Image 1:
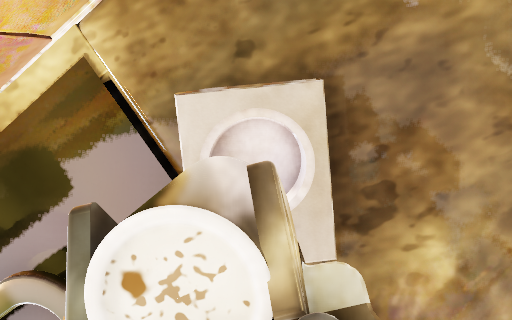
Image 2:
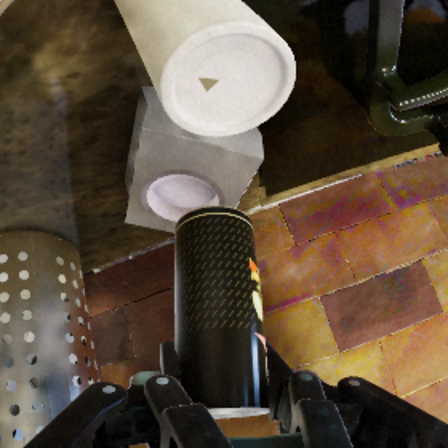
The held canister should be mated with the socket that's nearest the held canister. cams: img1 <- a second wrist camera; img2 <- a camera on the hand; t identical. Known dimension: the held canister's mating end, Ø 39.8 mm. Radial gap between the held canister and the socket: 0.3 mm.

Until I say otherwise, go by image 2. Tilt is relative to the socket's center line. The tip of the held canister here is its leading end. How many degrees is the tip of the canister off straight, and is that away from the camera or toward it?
4°, toward the camera
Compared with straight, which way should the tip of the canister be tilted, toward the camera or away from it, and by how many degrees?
Away from the camera, 4°
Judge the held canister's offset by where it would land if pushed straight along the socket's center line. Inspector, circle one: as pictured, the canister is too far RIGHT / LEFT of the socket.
Right
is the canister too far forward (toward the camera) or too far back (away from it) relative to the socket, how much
too far forward, 7.0 mm
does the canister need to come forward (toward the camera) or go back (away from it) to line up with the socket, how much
back, 7.0 mm
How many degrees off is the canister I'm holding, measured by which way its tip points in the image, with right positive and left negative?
-7°
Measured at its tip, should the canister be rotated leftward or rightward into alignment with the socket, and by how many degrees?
Rightward, 7°
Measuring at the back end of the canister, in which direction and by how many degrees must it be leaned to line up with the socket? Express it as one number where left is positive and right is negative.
+7°
